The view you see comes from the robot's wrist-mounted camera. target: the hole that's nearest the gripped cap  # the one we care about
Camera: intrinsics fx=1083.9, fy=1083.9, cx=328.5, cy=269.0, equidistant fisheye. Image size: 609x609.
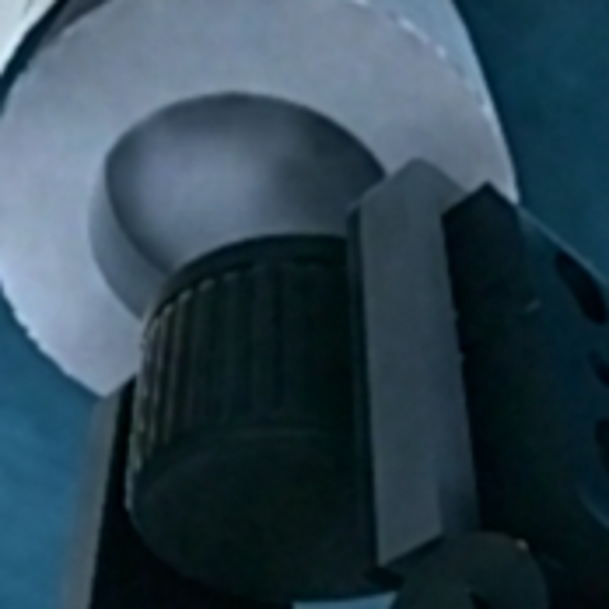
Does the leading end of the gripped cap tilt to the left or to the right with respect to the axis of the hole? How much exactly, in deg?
2° left
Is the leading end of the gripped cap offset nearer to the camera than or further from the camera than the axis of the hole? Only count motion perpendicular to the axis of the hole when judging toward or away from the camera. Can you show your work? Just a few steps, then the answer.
Leading end at (306, 349), hole at (245, 236)
Gap along the axis ≈ 12.6 mm
Pushed straight in, it lands at (307, 276)
Its miss has a component of 35.3 px further from the camera
Scale that way ≈ 8.32 px/mm
Offset = 35.3 / 8.32 = 4.2 mm
So: Further
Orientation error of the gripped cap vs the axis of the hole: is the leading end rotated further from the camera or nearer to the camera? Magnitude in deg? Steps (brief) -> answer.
Leading end at (306, 349)
10 mm back along its center line: (306, 435)
If it were straight, that would be at (305, 418)
The difference has a component of 18.4 px further from the camera
At about 8.7 px/mm, that's 18.4 / 8.7 = 2.1 mm
Its rear end leans asin(2.1 / 10) = 12° that way, so its leading end points nearer to the camera
So: 12° nearer
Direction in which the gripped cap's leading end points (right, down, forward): [-0.02, -0.70, 0.71]
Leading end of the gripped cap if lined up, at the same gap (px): (237, 307)
